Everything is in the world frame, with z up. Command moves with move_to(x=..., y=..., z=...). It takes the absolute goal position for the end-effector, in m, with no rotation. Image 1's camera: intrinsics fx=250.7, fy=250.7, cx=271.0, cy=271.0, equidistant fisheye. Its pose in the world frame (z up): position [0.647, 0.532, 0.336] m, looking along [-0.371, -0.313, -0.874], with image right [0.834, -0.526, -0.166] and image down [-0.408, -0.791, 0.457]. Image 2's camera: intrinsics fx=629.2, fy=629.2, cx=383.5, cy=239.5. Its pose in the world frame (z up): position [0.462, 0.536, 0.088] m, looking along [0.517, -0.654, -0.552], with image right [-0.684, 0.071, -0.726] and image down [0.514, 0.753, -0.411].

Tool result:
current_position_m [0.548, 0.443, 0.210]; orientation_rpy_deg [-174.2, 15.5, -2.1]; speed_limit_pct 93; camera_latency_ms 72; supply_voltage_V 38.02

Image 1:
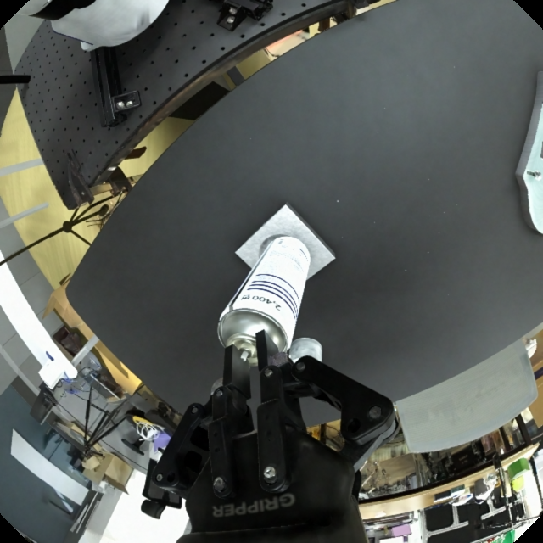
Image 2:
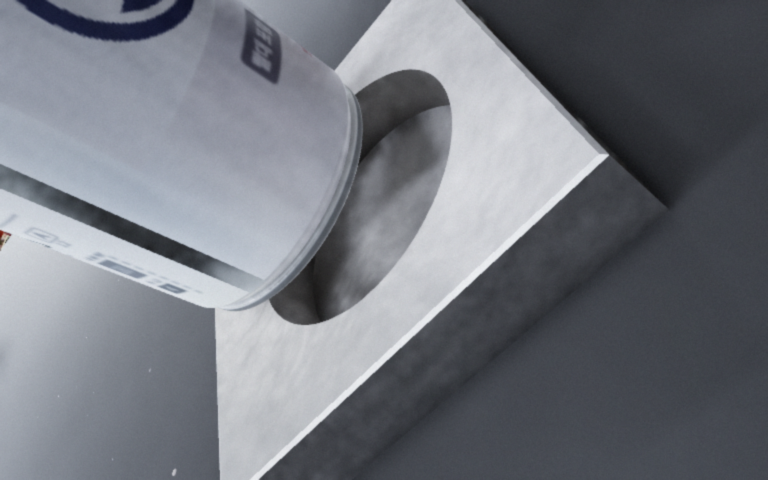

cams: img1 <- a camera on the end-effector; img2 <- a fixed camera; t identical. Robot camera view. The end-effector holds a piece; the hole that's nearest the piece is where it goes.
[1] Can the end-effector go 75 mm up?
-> move_to(x=0.548, y=0.443, z=0.285)
